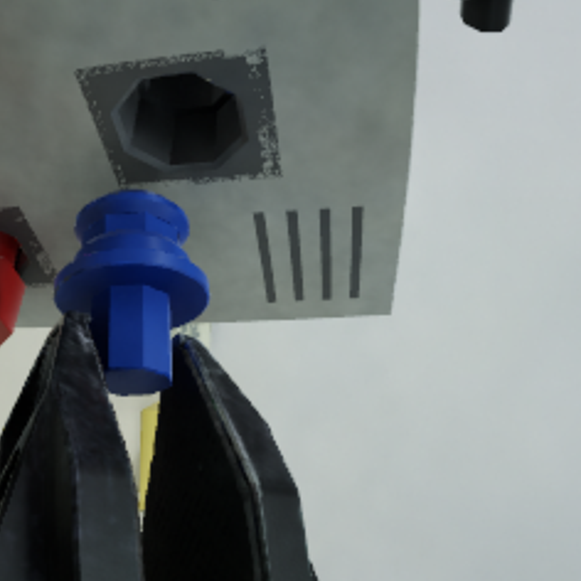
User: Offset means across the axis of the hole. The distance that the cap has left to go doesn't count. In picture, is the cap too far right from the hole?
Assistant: No
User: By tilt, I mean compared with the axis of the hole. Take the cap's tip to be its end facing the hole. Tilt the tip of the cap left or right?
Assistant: Right
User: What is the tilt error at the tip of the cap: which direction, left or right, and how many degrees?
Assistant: Left, 7°
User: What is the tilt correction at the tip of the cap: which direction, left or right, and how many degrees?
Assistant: Right, 7°
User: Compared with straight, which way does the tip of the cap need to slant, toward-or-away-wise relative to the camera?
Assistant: Away from the camera
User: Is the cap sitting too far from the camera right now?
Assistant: Yes
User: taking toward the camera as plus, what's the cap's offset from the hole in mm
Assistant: -11.1 mm
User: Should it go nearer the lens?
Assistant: Yes
